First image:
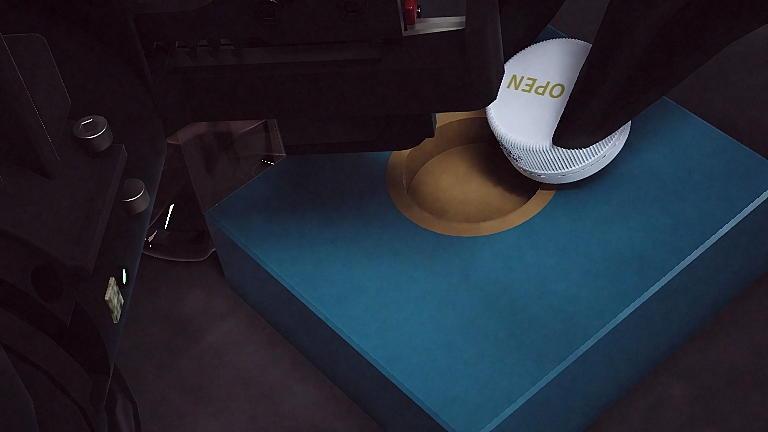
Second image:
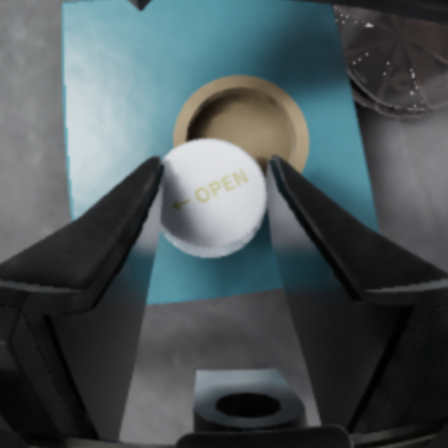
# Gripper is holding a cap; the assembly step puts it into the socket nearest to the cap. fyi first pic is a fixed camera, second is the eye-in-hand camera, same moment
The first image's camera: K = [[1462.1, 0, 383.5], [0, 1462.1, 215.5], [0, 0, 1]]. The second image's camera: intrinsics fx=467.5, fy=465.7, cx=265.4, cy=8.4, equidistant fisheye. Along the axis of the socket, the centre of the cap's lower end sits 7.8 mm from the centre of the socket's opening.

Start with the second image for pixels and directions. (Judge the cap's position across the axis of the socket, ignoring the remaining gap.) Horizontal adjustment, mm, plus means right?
9.5 mm
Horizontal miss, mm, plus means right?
-9.5 mm
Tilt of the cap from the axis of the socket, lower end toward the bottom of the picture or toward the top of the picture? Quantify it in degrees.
16 degrees down
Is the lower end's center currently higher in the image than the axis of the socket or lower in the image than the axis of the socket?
lower
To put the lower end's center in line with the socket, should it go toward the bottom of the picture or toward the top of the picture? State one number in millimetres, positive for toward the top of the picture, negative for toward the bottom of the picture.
20.3
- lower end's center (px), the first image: (567,128)
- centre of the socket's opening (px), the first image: (473,168)
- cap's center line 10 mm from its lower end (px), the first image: (554,103)
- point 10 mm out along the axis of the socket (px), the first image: (469,138)
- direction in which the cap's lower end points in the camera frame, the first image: [0.38, 0.50, 0.78]
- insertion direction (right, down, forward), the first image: [0.14, 0.65, 0.75]
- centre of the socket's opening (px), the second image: (241,140)
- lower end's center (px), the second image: (208,206)
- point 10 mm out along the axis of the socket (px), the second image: (244,135)
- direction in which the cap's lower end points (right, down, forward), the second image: [-0.12, 0.64, 0.76]
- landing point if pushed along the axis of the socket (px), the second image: (208,205)
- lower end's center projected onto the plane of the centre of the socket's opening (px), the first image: (568,151)
